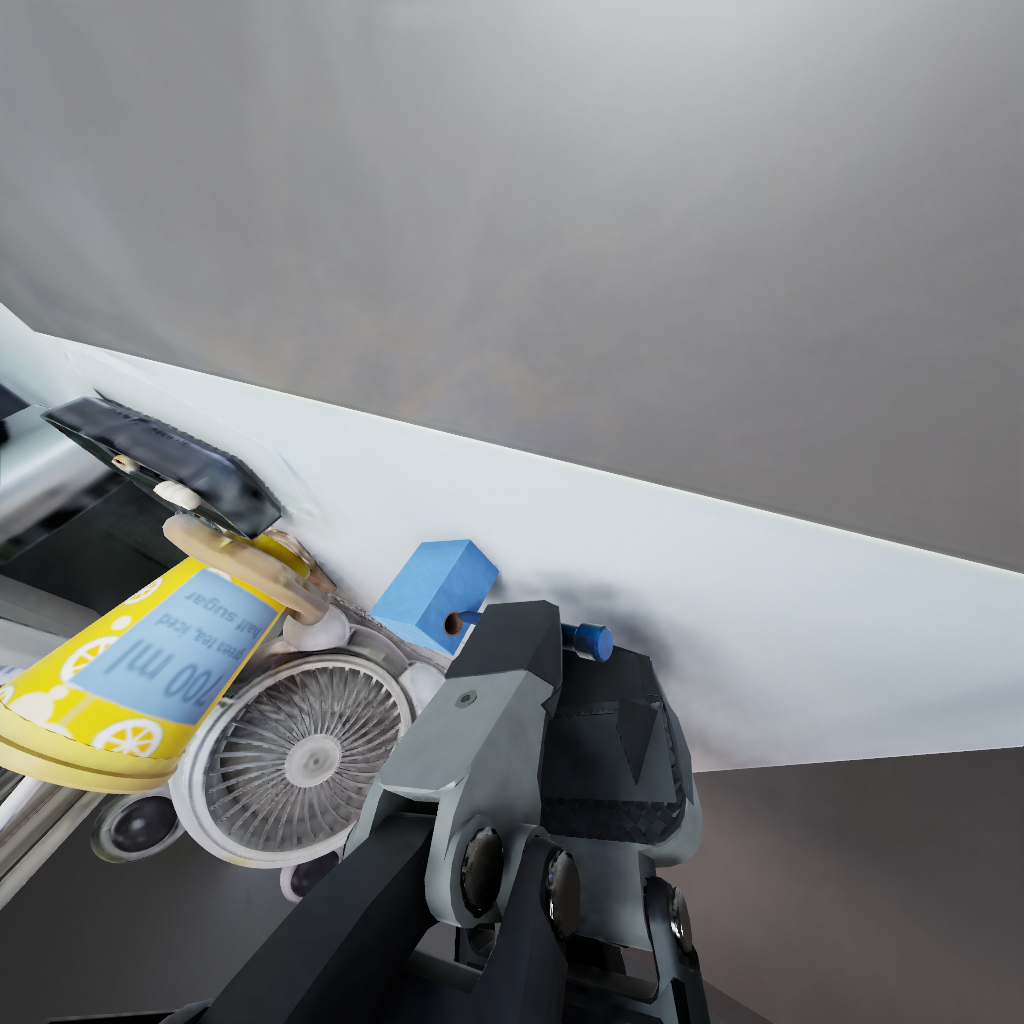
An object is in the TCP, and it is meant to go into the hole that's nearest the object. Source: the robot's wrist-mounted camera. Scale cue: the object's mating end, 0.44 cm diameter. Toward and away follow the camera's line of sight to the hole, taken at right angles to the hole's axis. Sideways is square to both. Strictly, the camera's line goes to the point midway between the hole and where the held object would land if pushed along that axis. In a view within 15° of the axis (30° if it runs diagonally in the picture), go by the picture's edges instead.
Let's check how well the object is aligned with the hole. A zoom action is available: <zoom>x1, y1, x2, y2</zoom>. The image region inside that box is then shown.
<zoom>400, 570, 500, 670</zoom>
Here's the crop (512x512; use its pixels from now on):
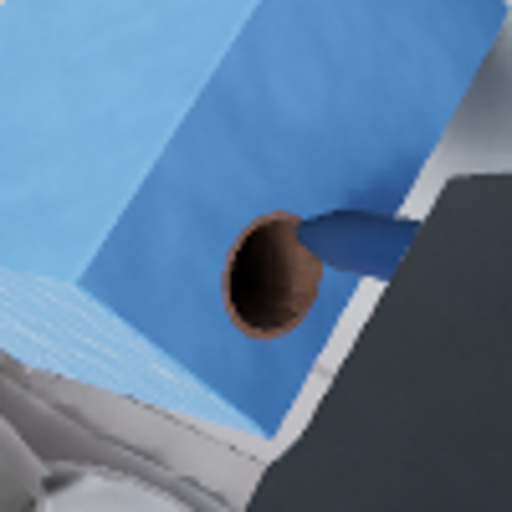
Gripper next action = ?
Shift the object 3 mm down in the image and 2 mm toward the camera. Then push it straight in.
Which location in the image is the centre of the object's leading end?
(304, 231)
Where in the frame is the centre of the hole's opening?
(273, 274)
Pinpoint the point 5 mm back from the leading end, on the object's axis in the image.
(351, 240)
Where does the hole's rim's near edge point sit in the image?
(230, 267)
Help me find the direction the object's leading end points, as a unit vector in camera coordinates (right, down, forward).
[-0.72, 0.08, 0.69]
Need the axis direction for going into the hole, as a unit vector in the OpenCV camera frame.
[-0.72, 0.10, 0.69]
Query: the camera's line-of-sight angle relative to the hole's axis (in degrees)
38 degrees
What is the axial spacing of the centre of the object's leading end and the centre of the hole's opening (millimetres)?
0 mm
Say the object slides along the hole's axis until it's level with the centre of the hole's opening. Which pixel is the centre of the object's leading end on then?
(301, 230)
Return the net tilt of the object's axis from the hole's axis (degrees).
1 degree
